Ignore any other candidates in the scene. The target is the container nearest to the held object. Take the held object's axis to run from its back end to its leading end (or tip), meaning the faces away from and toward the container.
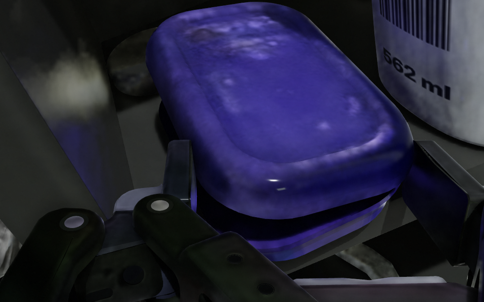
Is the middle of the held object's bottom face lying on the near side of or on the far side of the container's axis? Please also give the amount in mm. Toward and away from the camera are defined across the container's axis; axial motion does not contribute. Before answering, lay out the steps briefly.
Leading end at [264, 95], container at [264, 125]
Gap along the axis ≈ 17.9 mm
Pushed straight on, it lands at [273, 130]
Its miss has a component of 7.0 px to the near side
Scale that way ≈ 1.71 px/mm
Offset = 7.0 / 1.71 = 4.1 mm
Answer: near side, 4.1 mm

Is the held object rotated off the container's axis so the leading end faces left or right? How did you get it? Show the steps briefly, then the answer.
Leading end at [264, 95]
10 mm back along its center line: [267, 72]
If it were straight, that would be at [259, 73]
The difference has a component of 7.8 px right
At about 2.87 px/mm, that's 7.8 / 2.87 = 2.7 mm
Its back end leans asin(2.7 / 10) = 16° that way, so its leading end points left
Answer: left

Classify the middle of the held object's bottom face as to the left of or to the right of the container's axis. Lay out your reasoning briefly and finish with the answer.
Leading end at [264, 95], container at [264, 125]
Gap along the axis ≈ 17.9 mm
Pushed straight on, it lands at [273, 130]
Its miss has a component of 7.9 px right
Scale that way ≈ 2.58 px/mm
Offset = 7.9 / 2.58 = 3.1 mm
Answer: right

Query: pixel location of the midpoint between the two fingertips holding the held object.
[295, 155]

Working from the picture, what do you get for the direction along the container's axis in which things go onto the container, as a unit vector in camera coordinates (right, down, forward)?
[0.25, 0.73, 0.63]

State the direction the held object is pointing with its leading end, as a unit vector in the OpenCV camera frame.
[-0.02, 0.76, 0.65]
